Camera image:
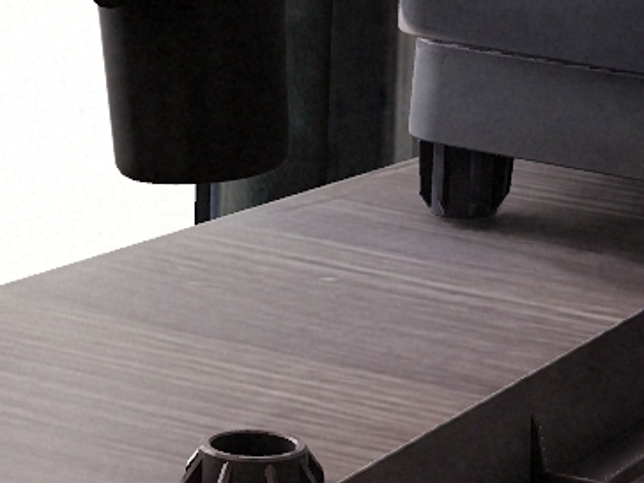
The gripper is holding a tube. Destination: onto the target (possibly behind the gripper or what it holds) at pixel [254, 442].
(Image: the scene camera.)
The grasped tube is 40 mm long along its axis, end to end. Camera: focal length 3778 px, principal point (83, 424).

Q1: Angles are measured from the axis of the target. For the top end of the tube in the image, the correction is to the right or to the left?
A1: right
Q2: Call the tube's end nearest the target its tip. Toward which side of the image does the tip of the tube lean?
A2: Right
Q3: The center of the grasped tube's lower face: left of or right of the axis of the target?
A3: left
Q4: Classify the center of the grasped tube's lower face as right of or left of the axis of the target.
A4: left
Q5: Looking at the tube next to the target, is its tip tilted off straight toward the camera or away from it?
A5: Its tip is tilted off toward the camera.
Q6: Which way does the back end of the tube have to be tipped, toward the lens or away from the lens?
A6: Toward the lens
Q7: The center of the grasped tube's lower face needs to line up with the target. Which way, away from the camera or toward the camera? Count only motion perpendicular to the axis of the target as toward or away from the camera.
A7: toward
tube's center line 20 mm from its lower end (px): (192, 14)
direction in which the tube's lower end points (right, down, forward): [0.07, 0.96, 0.26]
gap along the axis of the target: 36 mm
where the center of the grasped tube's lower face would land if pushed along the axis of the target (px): (196, 433)
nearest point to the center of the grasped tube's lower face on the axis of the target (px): (262, 176)
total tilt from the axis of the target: 5°
